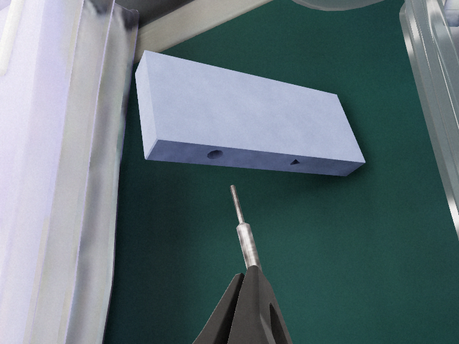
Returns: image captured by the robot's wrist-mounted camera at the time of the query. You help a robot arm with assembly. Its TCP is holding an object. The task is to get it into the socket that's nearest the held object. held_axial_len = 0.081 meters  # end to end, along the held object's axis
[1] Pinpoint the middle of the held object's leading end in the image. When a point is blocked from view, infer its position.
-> [232, 185]

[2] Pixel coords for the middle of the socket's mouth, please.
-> [215, 154]

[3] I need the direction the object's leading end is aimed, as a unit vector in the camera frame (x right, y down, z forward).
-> [-0.24, -0.90, 0.37]

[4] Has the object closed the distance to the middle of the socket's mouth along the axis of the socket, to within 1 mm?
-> No

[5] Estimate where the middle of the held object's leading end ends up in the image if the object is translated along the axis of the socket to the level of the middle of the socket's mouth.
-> [225, 155]

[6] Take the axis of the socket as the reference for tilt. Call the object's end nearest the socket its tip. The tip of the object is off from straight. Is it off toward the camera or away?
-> toward

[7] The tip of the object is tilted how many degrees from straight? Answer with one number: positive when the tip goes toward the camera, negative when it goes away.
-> +5°

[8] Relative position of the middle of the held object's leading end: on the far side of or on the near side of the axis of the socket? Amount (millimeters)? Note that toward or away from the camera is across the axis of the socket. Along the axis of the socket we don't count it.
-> 2.4 mm to the far side

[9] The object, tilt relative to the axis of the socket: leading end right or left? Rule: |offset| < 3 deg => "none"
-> none

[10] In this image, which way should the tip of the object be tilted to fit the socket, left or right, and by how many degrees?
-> Right, 2 degrees

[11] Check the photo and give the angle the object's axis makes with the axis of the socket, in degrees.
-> 6

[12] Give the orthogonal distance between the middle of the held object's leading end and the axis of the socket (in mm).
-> 5.0
